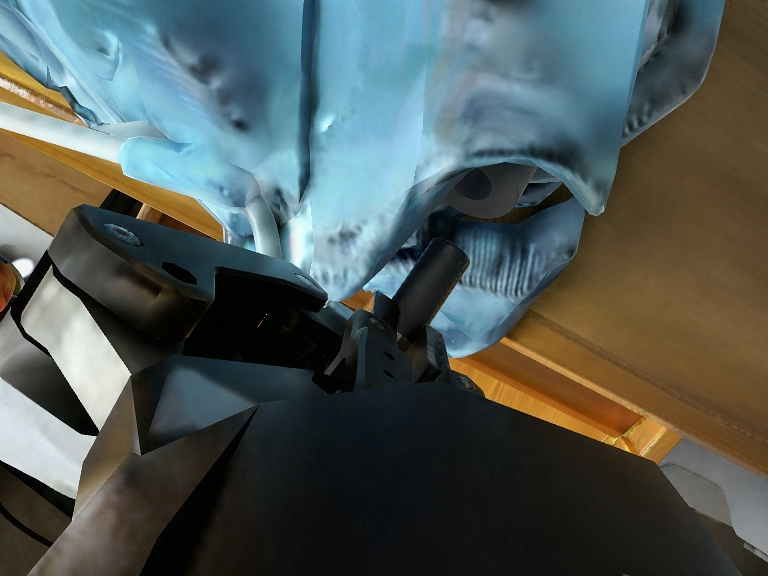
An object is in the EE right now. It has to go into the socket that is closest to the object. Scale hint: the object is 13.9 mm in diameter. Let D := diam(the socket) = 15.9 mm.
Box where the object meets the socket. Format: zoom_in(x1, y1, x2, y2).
zoom_in(380, 130, 610, 360)
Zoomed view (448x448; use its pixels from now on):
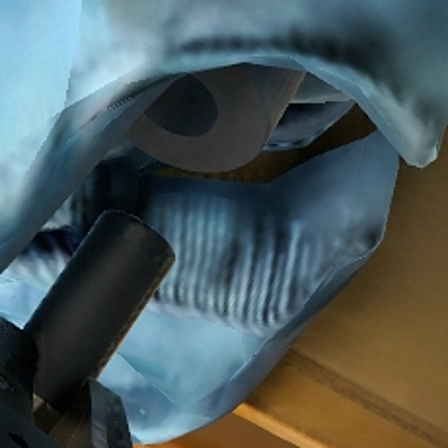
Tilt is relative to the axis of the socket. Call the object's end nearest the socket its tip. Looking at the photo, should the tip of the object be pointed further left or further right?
It should be pointed further left.
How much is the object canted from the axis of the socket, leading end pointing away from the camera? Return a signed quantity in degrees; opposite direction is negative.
-15
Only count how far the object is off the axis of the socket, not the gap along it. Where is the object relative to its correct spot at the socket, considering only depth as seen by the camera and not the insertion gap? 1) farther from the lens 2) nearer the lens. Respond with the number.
2
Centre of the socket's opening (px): (174, 101)
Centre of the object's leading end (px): (140, 234)
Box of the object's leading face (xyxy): [103, 206, 178, 260]
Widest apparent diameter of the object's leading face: 88 px
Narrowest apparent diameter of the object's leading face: 28 px
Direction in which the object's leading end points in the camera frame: [0.56, -0.80, 0.21]
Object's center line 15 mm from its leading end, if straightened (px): (97, 304)
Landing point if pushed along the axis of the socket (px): (214, 114)
